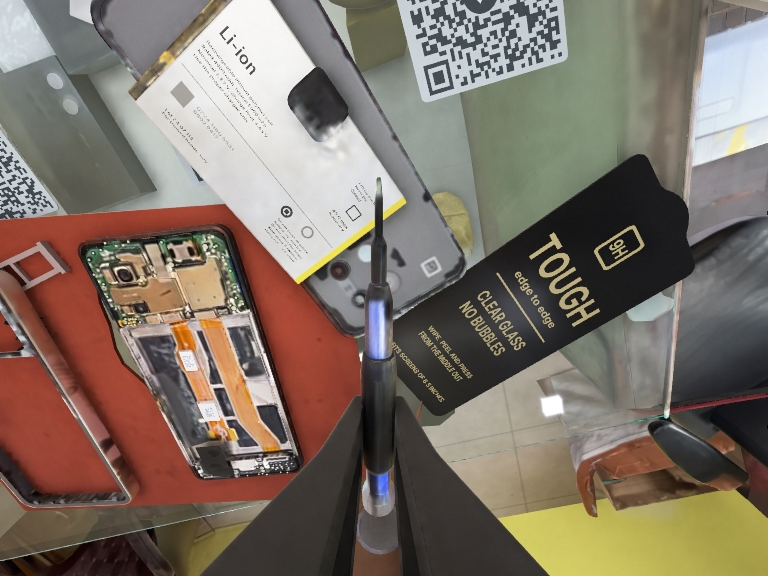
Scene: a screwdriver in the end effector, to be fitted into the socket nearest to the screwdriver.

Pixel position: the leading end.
(378, 500)

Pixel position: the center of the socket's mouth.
(380, 525)

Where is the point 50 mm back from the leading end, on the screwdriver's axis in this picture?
(378, 399)

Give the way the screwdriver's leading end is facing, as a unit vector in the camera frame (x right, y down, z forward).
[0.00, 0.92, 0.39]

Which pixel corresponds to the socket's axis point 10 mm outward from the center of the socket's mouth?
(380, 509)

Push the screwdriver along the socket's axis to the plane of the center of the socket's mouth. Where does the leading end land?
(378, 520)

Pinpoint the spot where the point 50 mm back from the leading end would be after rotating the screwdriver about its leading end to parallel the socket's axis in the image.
(378, 398)

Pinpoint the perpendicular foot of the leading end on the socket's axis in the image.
(380, 505)

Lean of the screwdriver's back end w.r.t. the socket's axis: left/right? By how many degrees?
0°

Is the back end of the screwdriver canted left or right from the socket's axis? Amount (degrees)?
0°

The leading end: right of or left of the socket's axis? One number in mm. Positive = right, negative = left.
-0.5

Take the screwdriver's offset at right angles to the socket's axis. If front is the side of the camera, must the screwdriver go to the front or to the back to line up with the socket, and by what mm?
To the front, 1.8 mm.

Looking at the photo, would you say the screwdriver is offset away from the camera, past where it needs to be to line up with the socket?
Yes

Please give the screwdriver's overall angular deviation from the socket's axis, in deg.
0°
